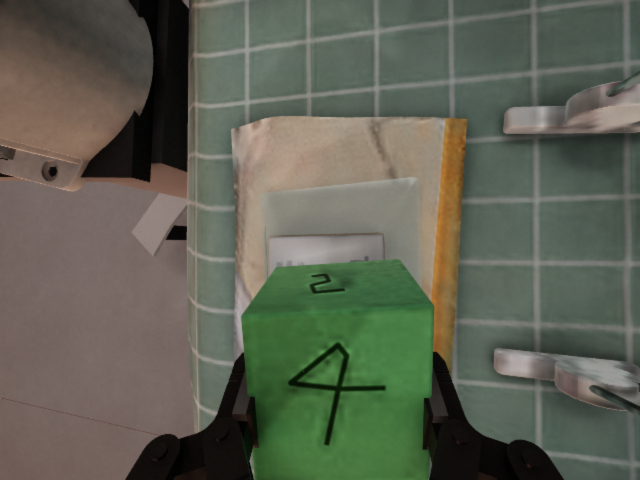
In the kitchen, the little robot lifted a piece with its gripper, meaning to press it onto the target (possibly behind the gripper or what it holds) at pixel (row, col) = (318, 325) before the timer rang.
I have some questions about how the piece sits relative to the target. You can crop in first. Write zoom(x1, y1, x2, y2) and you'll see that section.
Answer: zoom(180, 120, 540, 480)
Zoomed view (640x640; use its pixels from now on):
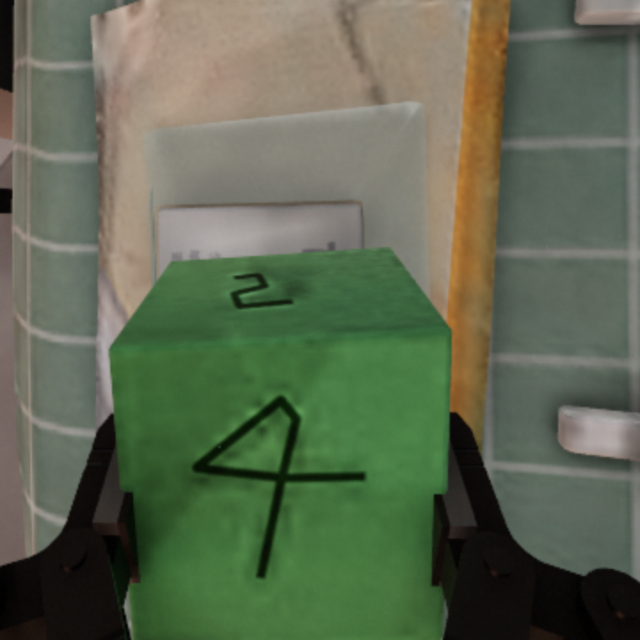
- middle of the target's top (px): [257, 353]
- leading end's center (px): [281, 364]
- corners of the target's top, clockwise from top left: [144, 195], [371, 187], [382, 526], [152, 507]
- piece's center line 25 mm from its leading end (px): [281, 405]
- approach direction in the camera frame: [0.21, 0.01, 0.98]
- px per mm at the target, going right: 2.9
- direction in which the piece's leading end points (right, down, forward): [0.06, -0.19, 0.98]
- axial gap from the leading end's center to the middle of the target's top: 15 mm

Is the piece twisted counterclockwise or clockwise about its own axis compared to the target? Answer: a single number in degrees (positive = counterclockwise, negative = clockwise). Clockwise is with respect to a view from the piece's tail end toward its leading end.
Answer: -1

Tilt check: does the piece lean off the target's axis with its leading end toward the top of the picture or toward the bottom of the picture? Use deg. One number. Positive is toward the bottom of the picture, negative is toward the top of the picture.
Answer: -11

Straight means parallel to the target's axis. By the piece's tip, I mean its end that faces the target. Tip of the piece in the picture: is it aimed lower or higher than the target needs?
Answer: higher

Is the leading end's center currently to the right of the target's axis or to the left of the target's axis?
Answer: right

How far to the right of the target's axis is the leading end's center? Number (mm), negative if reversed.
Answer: 11

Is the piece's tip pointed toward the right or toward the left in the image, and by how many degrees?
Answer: Toward the left, 9°
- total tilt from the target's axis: 14 degrees
